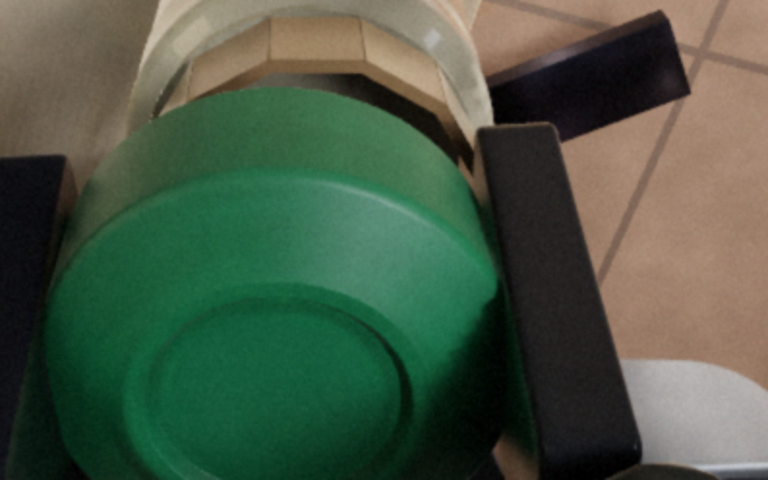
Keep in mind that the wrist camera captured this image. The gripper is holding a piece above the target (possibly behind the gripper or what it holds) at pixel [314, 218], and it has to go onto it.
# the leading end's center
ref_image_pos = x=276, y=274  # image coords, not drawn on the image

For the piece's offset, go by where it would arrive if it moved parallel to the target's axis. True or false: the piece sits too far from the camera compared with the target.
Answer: True
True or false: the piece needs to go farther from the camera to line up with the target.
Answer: False
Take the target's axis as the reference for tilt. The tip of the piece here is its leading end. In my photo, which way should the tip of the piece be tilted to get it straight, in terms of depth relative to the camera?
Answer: Away from the camera
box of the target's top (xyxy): [142, 59, 488, 361]
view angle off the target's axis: 29°
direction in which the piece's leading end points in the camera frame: [0.03, -0.46, 0.89]
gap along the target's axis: 8.0 mm
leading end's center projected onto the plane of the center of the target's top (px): x=277, y=232
